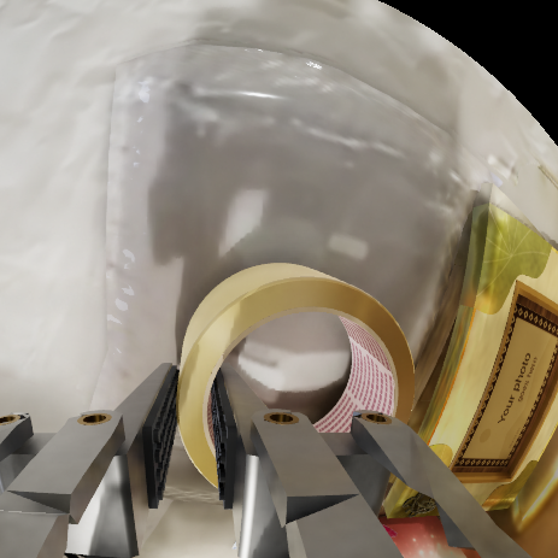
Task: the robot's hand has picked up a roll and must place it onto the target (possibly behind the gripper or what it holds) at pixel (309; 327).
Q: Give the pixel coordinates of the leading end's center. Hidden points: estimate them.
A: x=282, y=367
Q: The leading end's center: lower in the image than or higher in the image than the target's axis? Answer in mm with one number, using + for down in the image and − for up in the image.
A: 19.5
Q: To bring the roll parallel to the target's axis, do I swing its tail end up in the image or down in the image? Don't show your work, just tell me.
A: down
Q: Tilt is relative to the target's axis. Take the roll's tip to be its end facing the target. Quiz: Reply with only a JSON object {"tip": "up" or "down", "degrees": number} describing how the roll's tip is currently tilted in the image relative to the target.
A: {"tip": "down", "degrees": 3}
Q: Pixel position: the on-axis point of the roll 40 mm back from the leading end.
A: x=306, y=406
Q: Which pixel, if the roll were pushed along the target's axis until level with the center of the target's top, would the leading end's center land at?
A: x=278, y=362
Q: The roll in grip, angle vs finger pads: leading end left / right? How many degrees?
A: left, 1 deg
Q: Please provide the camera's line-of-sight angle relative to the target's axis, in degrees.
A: 29 deg
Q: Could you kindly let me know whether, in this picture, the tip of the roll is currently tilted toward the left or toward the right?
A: The tip is tilted toward the right.
